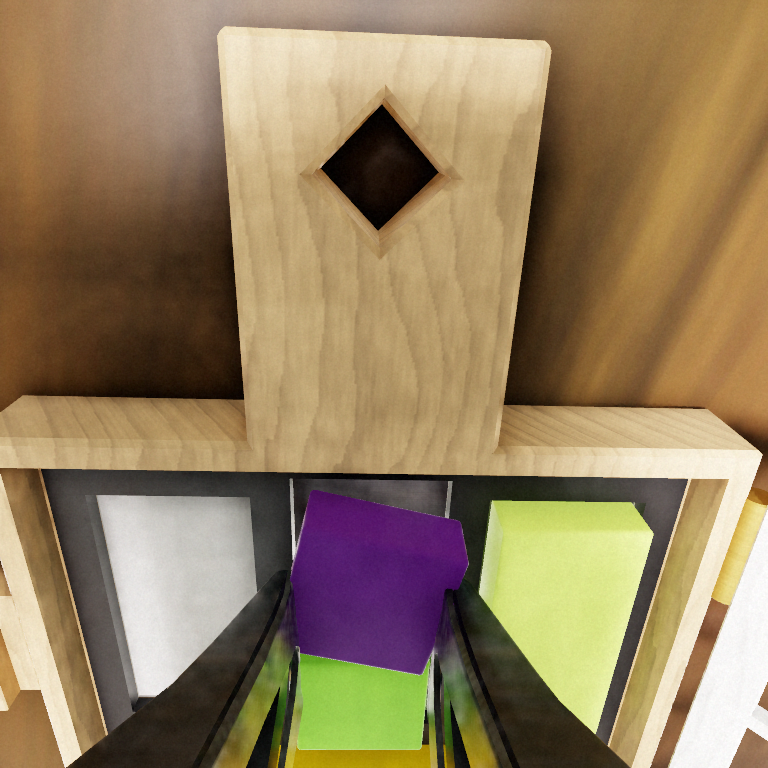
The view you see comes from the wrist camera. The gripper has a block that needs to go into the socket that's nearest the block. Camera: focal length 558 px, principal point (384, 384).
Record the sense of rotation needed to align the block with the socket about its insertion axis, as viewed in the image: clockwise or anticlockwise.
anticlockwise
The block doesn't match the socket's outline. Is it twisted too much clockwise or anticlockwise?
clockwise
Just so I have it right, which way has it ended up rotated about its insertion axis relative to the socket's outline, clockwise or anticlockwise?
Clockwise
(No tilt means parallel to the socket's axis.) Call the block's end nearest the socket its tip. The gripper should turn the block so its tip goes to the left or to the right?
So the tip goes to the left.
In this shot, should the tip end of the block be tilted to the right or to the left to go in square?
It should be tilted to the left.
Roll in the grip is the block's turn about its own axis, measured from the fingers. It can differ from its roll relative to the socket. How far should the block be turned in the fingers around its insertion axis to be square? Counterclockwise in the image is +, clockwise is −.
12°
